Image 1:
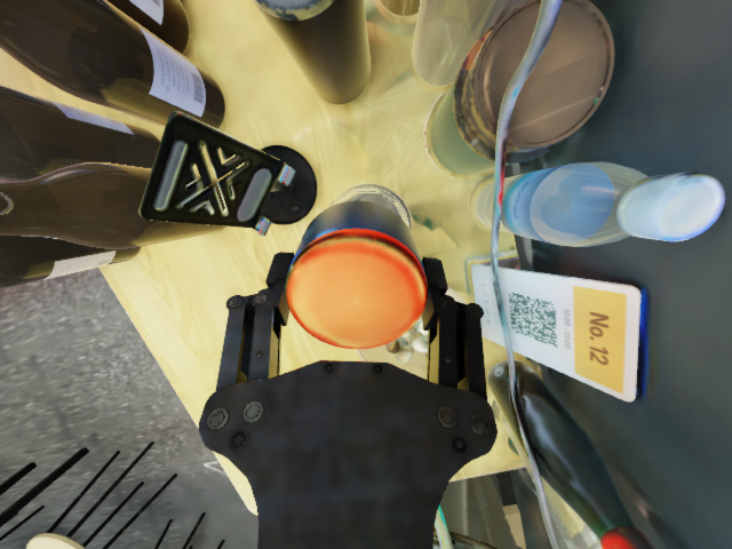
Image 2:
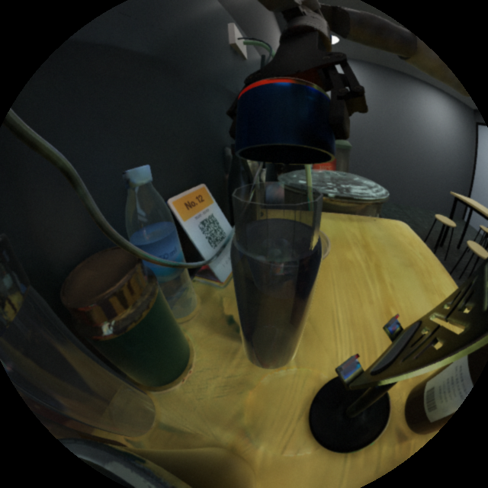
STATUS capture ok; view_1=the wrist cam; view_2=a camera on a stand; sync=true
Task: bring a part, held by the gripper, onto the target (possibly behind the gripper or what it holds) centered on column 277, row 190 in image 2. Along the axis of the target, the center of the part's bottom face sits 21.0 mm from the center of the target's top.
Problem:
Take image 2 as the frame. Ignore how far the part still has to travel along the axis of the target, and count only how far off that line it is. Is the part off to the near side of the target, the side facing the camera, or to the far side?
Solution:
far

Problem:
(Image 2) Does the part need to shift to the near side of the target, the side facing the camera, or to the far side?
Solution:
near

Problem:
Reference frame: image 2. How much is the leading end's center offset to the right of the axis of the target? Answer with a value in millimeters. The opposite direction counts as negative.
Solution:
5.0

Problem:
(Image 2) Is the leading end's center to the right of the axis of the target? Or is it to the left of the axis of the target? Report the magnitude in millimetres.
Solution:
Right, 5.0 mm

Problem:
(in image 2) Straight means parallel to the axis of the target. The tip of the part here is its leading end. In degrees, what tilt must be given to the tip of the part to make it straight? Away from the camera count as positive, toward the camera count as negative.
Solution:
+16°

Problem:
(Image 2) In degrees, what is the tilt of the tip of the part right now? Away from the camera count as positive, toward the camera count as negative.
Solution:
-16°

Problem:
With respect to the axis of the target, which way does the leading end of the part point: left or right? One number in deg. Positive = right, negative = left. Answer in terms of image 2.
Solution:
-2

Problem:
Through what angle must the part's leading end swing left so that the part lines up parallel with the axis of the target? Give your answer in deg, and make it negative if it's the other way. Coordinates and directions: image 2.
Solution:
-2
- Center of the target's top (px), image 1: [364, 235]
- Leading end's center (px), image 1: [358, 256]
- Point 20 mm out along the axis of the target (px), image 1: [361, 240]
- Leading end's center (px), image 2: [285, 156]
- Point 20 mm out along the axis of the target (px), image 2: [276, 158]
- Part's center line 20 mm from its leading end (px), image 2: [285, 127]
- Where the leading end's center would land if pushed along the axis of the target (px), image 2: [285, 188]
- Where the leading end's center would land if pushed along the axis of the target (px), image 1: [362, 249]

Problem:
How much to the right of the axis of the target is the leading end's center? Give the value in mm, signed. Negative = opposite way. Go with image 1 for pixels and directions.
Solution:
-1.4

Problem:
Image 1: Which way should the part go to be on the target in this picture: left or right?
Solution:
right
